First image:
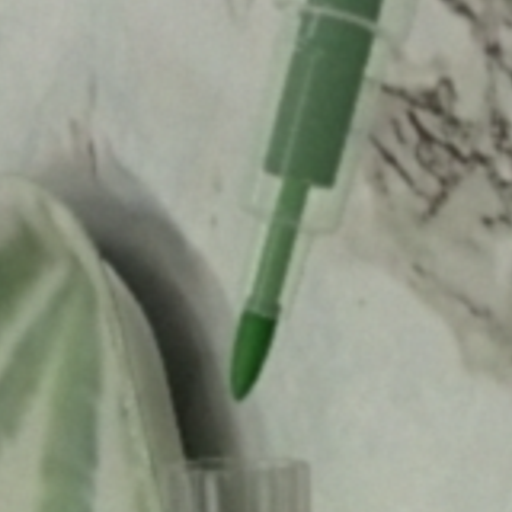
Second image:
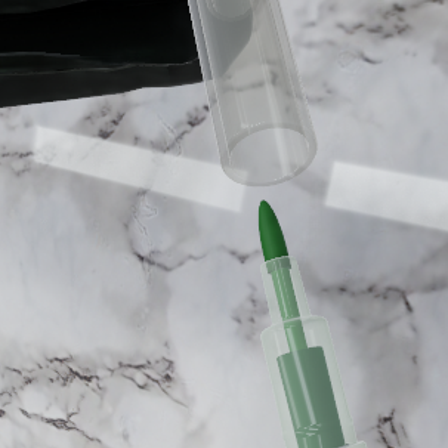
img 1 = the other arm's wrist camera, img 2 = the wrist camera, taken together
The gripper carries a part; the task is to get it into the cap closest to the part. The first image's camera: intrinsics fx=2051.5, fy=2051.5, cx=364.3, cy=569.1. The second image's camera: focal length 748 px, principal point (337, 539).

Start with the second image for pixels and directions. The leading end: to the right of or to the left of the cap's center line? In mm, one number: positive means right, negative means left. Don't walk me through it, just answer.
-1.8
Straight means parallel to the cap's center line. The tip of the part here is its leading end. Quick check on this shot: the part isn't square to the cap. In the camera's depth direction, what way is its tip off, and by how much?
Toward the camera, 17°
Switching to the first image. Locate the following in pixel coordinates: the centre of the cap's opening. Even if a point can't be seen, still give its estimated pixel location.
(236, 464)
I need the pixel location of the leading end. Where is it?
(237, 401)
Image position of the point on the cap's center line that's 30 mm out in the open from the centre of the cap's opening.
(224, 32)
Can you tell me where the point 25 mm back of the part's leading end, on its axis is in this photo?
(331, 51)
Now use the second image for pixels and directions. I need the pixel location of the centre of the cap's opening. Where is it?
(269, 156)
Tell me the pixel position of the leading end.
(262, 199)
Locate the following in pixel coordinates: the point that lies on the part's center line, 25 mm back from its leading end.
(319, 433)
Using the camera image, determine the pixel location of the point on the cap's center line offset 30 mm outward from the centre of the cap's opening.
(333, 426)
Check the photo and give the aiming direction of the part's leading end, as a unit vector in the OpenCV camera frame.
[-0.23, -0.96, -0.18]
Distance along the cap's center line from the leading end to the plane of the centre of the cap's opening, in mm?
4.6 mm
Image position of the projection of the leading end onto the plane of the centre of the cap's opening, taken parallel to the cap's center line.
(253, 160)
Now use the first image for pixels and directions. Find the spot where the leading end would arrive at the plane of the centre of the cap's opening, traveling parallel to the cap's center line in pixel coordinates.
(238, 466)
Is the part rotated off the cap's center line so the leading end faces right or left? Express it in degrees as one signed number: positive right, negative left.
-17
